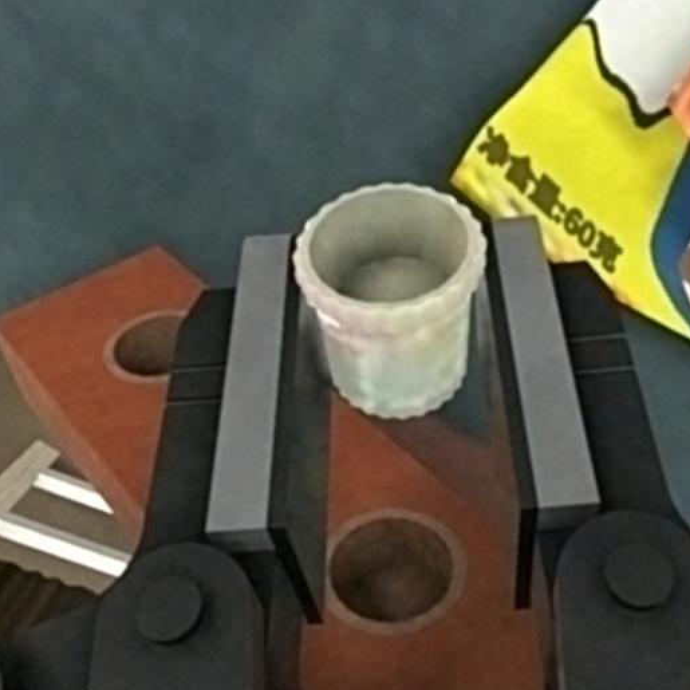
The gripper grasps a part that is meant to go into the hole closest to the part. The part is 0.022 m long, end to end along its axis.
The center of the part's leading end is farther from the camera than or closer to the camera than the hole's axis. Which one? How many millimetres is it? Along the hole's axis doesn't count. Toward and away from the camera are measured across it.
4 mm farther
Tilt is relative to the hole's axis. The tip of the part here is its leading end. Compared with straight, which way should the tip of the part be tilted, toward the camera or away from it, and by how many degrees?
Toward the camera, 10°
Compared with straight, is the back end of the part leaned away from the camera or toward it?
Toward the camera
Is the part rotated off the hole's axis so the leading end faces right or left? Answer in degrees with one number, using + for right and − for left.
2
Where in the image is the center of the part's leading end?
[399, 370]
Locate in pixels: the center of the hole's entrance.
[391, 567]
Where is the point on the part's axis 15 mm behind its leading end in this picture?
[388, 287]
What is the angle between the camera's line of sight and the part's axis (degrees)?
37
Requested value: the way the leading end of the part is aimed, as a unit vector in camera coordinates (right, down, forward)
[0.06, 0.63, 0.77]
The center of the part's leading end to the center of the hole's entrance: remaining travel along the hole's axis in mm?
35 mm
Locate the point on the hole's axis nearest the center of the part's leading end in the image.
[372, 394]
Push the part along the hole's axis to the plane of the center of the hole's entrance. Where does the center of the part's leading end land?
[412, 543]
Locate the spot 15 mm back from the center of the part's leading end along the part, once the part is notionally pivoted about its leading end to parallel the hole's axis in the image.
[391, 271]
